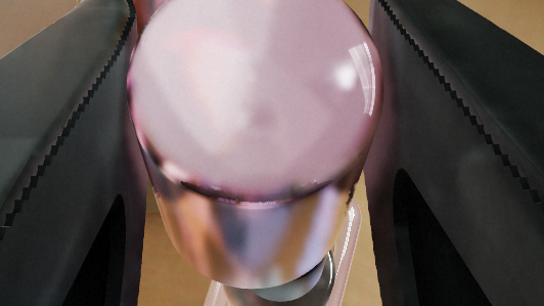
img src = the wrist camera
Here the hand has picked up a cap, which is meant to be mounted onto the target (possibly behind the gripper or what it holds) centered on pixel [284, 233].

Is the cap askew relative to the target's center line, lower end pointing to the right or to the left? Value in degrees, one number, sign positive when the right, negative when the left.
0

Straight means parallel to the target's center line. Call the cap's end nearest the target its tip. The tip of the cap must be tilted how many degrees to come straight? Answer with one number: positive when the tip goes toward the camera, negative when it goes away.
+4°

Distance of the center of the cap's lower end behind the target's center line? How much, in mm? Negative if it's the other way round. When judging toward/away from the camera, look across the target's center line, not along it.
-2.3

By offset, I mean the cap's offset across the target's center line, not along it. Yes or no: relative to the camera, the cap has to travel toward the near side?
No

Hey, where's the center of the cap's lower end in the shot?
(254, 196)

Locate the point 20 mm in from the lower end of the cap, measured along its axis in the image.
(255, 125)

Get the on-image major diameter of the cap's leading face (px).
186

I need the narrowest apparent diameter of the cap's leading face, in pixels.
178

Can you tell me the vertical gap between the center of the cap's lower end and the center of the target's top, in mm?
17.9

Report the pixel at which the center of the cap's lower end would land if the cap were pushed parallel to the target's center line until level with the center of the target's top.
(251, 249)
